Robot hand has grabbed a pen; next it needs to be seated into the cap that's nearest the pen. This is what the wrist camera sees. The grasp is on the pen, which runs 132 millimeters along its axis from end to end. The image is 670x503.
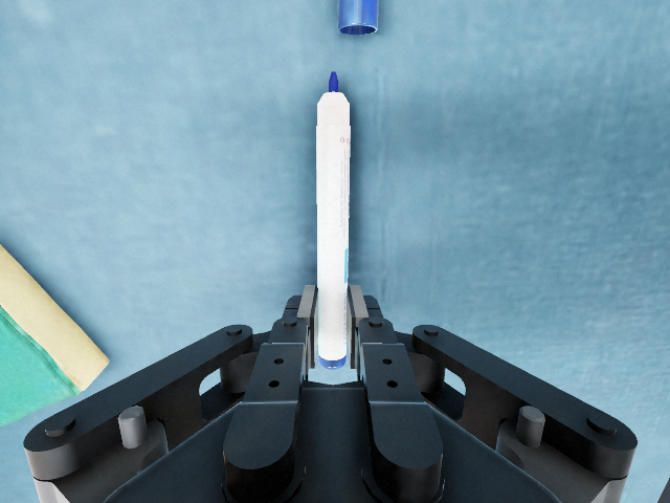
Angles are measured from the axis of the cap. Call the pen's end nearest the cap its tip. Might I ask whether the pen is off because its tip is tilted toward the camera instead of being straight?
No

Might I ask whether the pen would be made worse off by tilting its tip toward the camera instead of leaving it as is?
No

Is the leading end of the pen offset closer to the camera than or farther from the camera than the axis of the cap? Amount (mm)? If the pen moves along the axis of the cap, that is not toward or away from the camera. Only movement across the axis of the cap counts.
Farther, 1.5 mm

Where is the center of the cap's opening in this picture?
(357, 30)

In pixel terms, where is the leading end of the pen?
(333, 72)

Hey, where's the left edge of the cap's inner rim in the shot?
(339, 30)

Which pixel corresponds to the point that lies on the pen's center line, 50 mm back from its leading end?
(333, 198)

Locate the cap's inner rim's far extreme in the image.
(356, 34)

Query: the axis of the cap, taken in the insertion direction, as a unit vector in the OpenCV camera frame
[0.00, -0.93, -0.37]

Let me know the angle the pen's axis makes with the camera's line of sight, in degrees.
76°

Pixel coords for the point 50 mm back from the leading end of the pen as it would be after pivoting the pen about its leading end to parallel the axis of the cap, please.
(333, 196)

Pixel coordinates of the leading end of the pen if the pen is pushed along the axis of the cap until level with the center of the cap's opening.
(333, 31)
